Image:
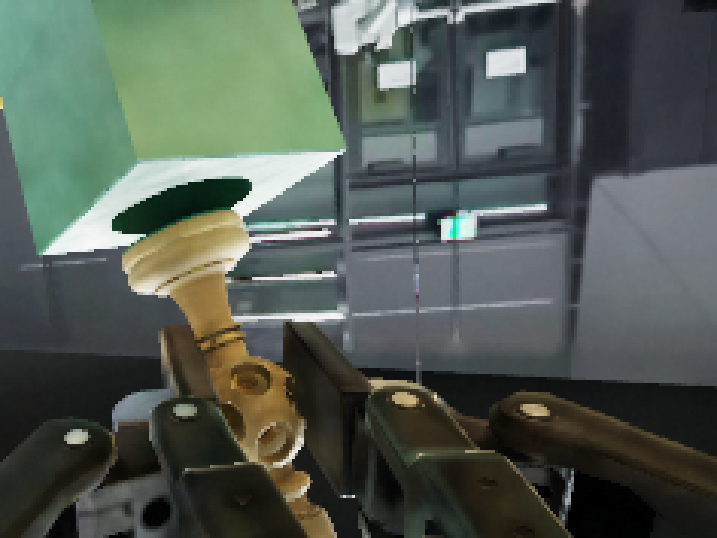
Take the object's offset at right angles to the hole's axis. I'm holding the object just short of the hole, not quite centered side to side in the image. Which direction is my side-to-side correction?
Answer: Rightward.
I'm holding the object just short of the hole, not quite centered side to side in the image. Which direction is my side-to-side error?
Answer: Leftward.
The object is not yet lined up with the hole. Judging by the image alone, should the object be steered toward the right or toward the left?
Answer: Toward the right
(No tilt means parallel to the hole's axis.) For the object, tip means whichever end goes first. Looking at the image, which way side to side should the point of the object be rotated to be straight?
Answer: Right
